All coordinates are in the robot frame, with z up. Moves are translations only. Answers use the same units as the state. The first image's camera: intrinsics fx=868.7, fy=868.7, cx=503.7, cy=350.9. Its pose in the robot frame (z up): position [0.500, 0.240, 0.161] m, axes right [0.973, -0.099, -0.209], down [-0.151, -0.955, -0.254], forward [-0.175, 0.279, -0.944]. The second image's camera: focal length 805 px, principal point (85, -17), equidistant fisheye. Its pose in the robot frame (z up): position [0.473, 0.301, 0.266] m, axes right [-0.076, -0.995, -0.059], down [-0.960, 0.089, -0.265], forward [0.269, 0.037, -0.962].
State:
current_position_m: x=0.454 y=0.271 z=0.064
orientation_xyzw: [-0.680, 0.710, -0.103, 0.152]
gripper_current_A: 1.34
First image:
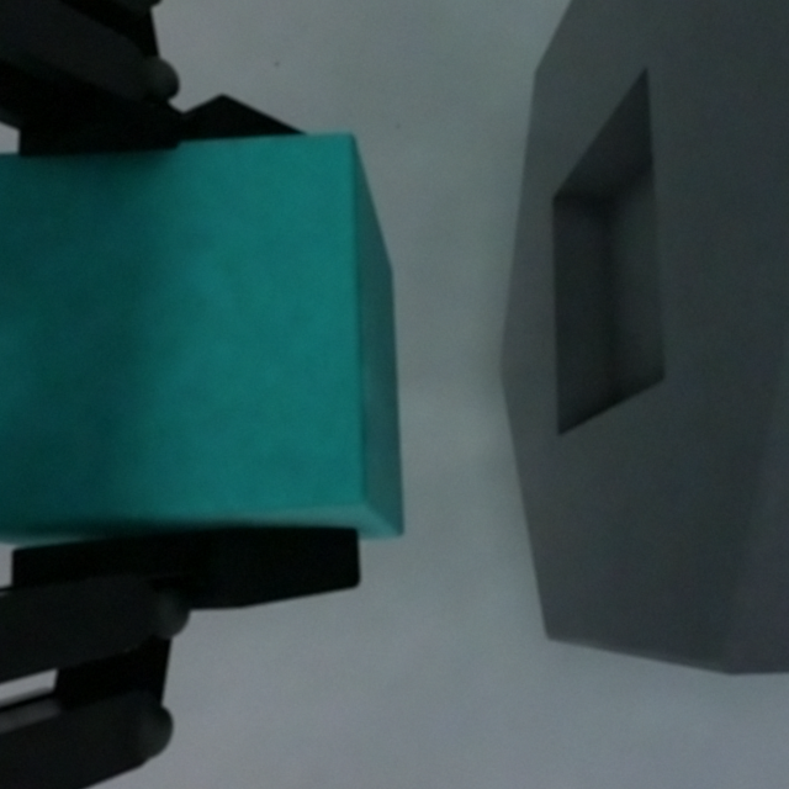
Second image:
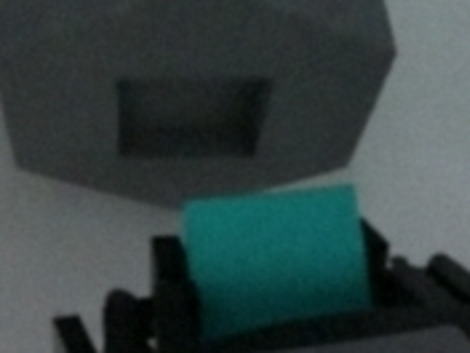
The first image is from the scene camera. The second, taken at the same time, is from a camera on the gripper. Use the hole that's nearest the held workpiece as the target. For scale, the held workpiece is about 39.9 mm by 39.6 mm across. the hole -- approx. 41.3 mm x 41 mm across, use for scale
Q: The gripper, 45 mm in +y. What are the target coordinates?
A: x=0.454 y=0.316 z=0.064
